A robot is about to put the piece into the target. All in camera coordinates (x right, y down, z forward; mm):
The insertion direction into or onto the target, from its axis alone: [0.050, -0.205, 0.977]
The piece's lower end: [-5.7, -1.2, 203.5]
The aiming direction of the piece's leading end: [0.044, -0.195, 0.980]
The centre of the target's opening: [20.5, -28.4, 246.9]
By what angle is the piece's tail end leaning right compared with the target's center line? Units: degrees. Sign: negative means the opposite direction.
0
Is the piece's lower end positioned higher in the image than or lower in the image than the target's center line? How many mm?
lower, 17.8 mm
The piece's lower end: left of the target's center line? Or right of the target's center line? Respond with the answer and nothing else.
left
